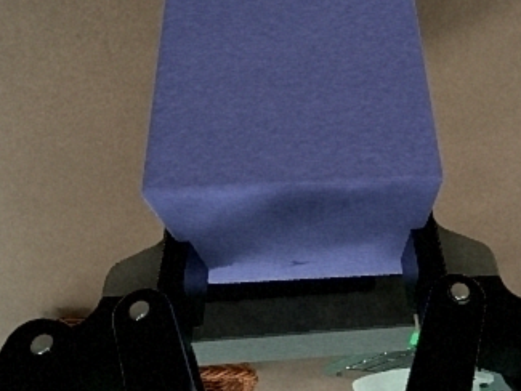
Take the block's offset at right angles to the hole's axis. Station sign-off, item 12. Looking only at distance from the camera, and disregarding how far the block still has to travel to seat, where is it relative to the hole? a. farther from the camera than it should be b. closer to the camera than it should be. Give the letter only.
b

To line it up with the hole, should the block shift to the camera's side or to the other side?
the other side

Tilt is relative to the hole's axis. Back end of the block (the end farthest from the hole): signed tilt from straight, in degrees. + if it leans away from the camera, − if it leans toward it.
-6°

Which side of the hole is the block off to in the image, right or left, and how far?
Right, 9.0 mm

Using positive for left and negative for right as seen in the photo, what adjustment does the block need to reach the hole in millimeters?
+9.0 mm
